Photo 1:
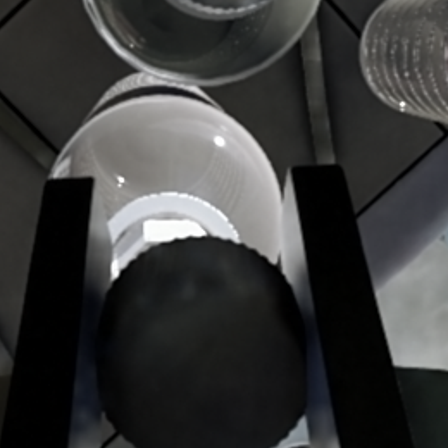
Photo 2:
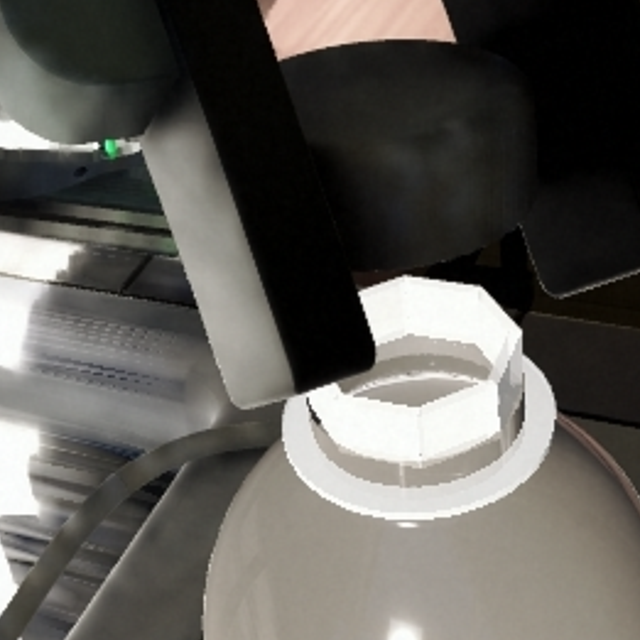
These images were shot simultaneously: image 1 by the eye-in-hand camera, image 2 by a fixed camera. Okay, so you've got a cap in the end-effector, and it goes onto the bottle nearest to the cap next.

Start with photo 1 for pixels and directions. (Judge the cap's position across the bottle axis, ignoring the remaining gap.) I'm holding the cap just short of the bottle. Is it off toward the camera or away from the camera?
It's off toward the camera.
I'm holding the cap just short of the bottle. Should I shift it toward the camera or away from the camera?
I should shift it away from the camera.
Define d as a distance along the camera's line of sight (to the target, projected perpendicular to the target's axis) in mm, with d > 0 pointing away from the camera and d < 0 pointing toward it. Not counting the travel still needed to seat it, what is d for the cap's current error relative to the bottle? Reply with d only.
-4.2
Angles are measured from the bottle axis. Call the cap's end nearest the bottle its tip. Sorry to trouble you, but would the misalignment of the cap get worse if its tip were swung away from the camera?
No
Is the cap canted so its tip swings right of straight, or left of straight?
Right
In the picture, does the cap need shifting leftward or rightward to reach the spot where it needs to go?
It needs shifting leftward.
